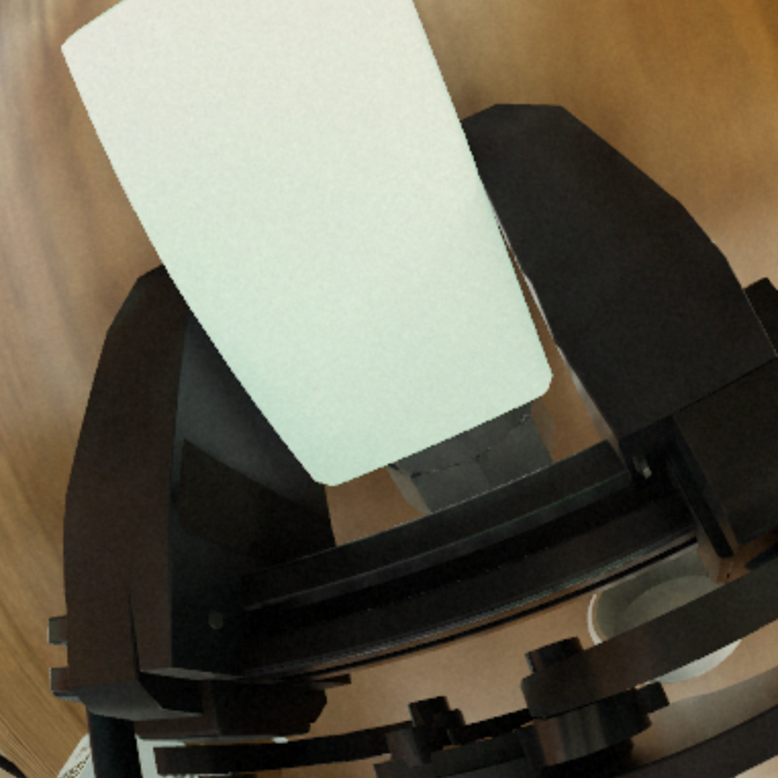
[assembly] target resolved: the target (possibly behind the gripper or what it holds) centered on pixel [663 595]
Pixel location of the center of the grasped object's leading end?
[482, 465]

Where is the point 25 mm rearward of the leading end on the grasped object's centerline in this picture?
[395, 303]

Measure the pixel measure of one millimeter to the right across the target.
6.0

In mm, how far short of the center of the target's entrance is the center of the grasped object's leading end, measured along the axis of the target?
40.1 mm

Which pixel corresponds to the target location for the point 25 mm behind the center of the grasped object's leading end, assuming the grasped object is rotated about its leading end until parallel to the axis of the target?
[395, 302]

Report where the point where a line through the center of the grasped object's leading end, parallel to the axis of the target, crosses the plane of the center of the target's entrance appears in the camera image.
[587, 642]

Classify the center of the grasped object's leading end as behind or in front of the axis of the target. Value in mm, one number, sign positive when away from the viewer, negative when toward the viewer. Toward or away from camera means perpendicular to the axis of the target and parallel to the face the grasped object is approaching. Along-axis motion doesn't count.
-1.6

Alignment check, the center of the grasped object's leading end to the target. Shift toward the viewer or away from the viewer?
away
